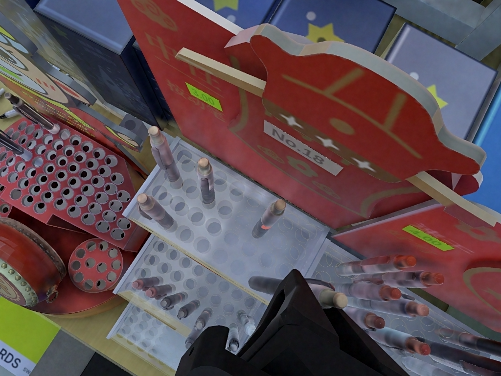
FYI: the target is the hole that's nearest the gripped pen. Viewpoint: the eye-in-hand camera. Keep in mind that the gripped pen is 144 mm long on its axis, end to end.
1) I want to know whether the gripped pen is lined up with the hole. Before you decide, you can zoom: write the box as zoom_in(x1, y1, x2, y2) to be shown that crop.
zoom_in(210, 230, 310, 330)
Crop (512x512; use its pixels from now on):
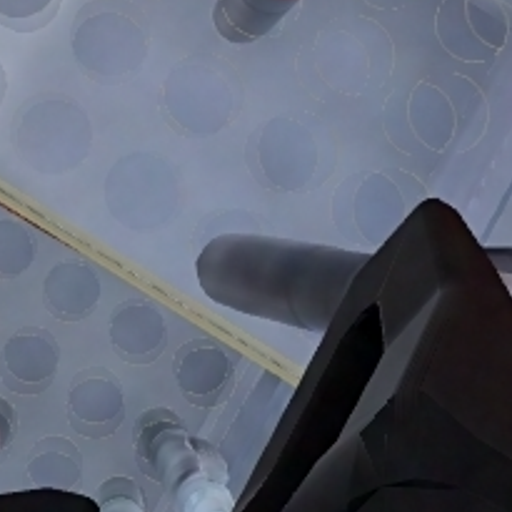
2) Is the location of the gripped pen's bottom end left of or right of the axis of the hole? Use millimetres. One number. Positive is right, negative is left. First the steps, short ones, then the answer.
Leading end at (206, 264), hole at (241, 250)
Gap along the axis ≈ 2.2 mm
Pushed straight in, it lands at (206, 263)
Its miss has a component of 34.9 px left
Scale that way ≈ 6.48 px/mm
Offset = 34.9 / 6.48 = 5.4 mm
So: -5.4
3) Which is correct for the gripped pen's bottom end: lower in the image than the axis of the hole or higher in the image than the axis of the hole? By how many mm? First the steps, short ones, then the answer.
Leading end at (206, 264), hole at (241, 250)
Gap along the axis ≈ 2.2 mm
Pushed straight in, it lands at (206, 263)
Its miss has a component of 12.7 px down in the image
Scale that way ≈ 6.72 px/mm
Offset = 12.7 / 6.72 = 1.9 mm
So: Lower, 1.9 mm
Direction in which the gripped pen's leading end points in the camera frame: [-0.26, 0.19, 0.95]
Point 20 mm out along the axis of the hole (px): (249, 257)
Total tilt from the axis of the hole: 12°
